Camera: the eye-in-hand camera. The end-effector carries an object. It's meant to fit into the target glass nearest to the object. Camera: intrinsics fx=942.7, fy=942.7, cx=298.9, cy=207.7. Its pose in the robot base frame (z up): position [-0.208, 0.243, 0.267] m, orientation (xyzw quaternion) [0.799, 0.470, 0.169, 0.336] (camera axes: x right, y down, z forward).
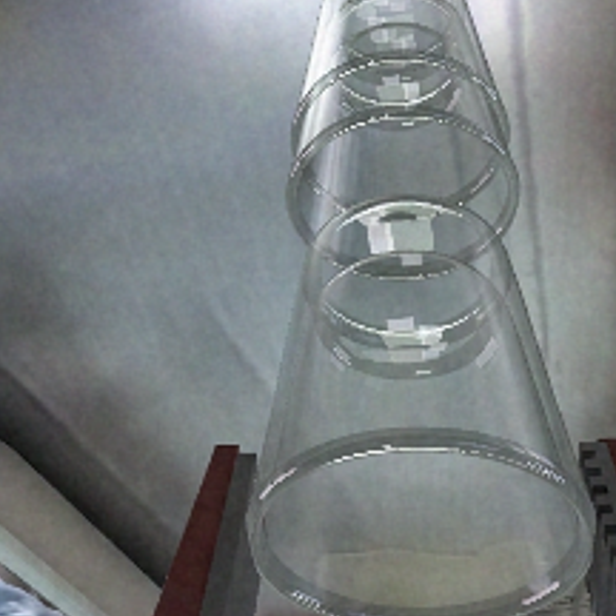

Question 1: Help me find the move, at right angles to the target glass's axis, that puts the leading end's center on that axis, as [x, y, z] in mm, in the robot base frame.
[7.2, -3.2, 0.0]

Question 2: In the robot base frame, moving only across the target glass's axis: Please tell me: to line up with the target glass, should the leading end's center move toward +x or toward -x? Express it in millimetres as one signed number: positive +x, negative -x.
7.2

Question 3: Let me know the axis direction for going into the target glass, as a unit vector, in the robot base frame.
[0.00, 0.00, -1.00]

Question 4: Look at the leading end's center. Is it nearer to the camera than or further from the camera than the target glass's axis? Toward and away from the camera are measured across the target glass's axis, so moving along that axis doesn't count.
nearer

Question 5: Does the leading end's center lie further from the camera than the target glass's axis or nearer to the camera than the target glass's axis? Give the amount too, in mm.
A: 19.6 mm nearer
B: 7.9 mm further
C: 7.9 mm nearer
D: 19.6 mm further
C

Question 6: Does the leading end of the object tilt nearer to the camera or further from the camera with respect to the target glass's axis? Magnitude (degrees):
5° further

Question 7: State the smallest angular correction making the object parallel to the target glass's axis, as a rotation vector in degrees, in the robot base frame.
[2, 4, 0]
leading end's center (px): [404, 269]
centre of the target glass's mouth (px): [401, 205]
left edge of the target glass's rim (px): [294, 210]
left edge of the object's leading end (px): [303, 274]
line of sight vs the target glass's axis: 44°
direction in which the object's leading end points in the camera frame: [0.05, -0.64, 0.77]
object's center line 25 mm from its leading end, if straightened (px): [409, 374]
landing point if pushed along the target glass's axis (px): [400, 178]
